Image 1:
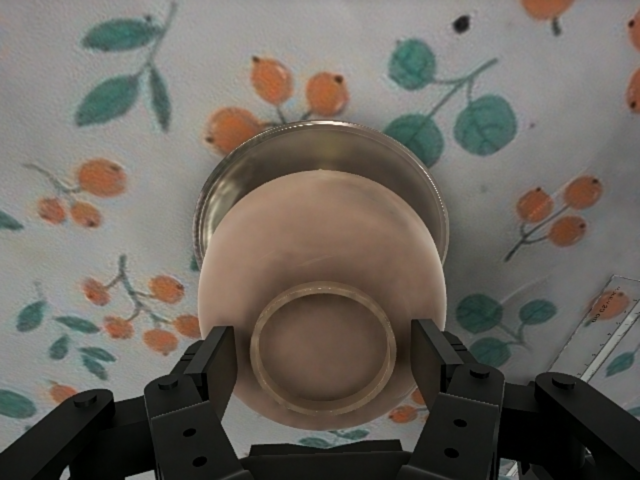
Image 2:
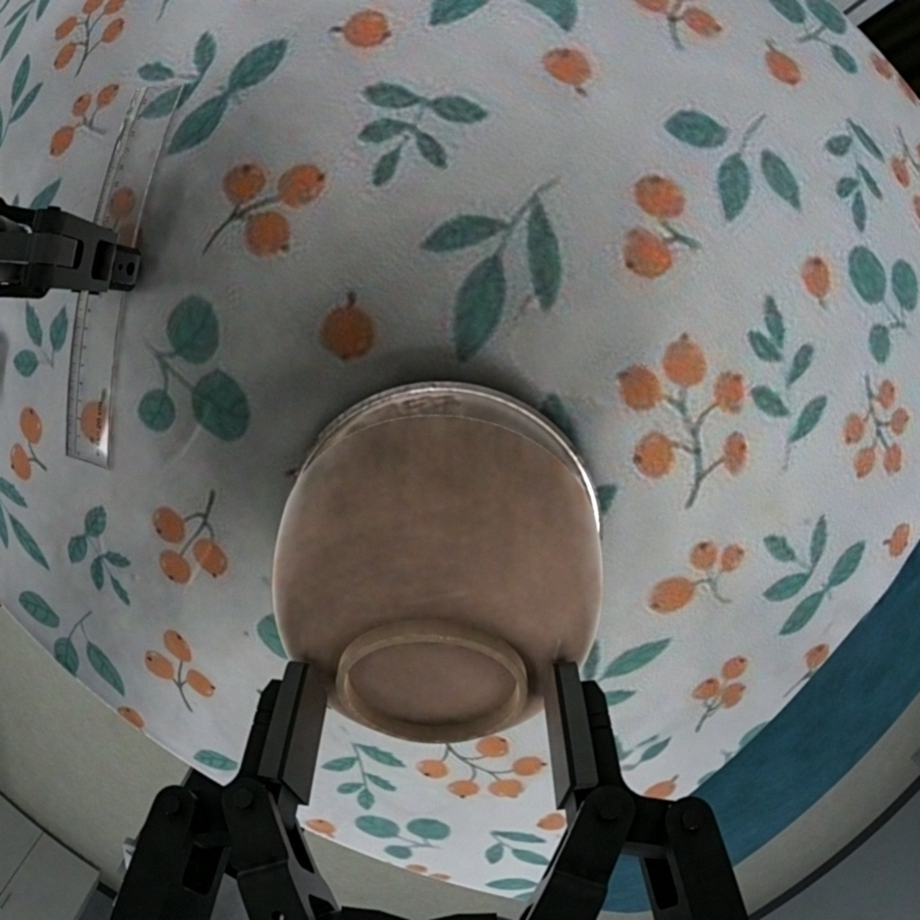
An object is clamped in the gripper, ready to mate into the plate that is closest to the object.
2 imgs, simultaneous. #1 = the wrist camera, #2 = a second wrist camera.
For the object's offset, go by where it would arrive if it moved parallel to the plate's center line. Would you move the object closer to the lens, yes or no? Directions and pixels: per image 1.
Yes
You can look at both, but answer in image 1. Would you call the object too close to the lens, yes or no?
No
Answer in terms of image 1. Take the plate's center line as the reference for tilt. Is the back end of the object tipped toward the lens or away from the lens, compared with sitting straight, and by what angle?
Toward the lens, 13°
